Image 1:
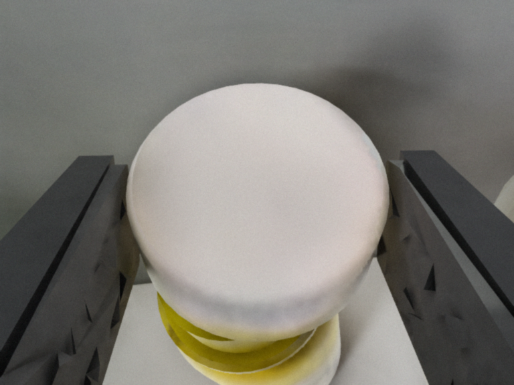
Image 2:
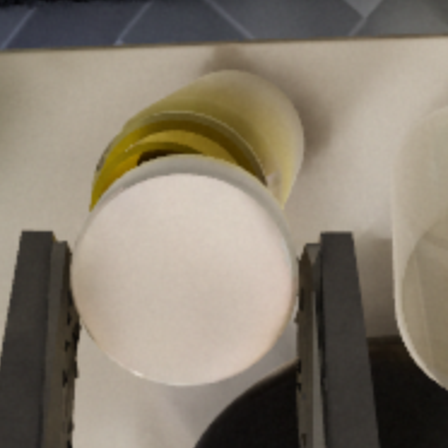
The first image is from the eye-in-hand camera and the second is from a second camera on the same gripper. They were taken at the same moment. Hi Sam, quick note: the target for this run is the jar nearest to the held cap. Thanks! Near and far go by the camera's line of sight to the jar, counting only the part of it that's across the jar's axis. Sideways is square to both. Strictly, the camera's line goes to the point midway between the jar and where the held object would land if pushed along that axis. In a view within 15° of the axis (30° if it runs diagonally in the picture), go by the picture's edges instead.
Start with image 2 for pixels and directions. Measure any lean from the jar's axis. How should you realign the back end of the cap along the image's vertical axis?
Tilt it down
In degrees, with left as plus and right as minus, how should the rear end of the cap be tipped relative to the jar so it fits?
+9°
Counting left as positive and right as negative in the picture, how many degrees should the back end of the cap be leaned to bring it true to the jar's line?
9°
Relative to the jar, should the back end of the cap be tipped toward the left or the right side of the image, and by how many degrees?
Toward the left side, 9 degrees
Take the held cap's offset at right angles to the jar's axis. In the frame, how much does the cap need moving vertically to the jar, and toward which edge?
2 mm, toward the top edge
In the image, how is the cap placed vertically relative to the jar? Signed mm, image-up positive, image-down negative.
-2 mm
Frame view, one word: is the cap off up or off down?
down
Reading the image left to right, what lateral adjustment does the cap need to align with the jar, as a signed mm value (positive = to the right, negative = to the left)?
-7 mm
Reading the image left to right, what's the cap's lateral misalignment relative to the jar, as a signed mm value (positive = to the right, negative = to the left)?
+7 mm
